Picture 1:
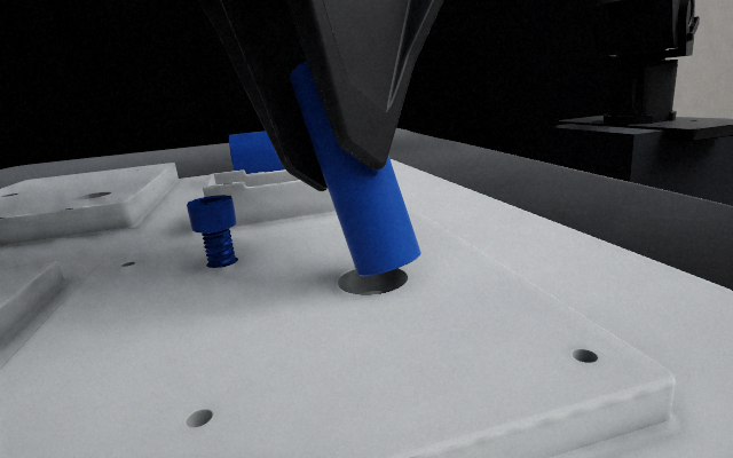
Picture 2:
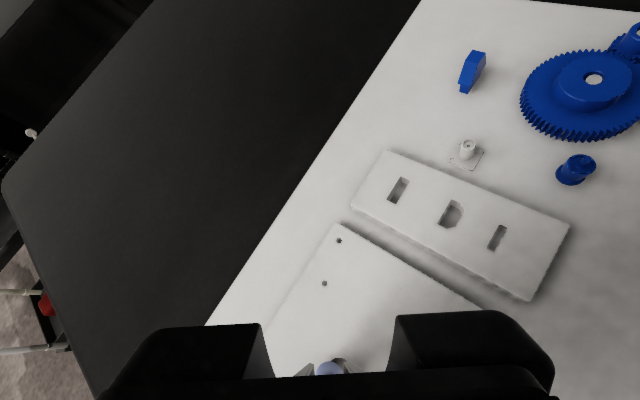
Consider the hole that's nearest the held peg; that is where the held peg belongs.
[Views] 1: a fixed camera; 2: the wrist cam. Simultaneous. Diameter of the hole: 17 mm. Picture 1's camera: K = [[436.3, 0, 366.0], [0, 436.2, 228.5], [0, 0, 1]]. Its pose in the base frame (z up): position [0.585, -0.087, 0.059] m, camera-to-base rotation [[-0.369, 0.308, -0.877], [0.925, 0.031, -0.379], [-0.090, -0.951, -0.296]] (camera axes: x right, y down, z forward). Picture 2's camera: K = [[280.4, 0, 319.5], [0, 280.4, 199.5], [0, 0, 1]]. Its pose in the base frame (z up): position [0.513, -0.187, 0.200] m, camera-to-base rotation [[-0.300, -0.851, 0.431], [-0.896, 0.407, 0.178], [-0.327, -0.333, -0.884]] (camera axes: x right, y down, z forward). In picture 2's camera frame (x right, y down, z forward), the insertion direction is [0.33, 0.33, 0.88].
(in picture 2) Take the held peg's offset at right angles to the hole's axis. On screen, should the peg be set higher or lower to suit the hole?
higher

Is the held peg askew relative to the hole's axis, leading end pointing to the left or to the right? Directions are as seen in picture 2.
Left

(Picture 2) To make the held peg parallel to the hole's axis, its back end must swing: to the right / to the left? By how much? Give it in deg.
18° left
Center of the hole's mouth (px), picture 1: [372, 278]
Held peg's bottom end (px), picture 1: [389, 264]
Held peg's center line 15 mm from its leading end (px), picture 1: [369, 205]
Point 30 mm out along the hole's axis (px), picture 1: [361, 158]
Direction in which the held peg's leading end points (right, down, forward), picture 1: [0.32, 0.94, 0.08]
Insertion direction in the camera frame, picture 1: [0.09, 0.95, 0.30]
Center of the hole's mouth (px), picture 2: [339, 374]
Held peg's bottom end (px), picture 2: [329, 376]
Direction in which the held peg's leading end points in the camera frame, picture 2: [0.01, 0.35, 0.94]
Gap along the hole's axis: 4.5 mm
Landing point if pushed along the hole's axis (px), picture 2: [331, 375]
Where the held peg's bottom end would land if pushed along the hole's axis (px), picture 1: [391, 282]

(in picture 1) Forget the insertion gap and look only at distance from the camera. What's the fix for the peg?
Move it away from the camera.

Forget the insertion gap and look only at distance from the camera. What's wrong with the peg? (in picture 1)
Too close to the camera.
